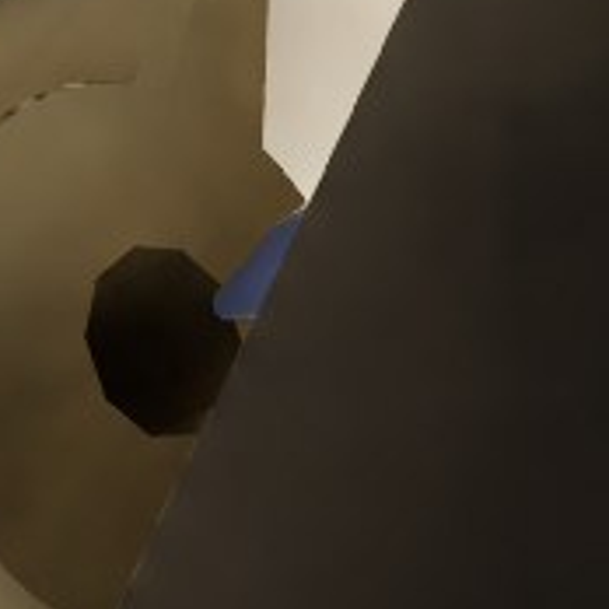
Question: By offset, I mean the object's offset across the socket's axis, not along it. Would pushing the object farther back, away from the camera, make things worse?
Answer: Yes
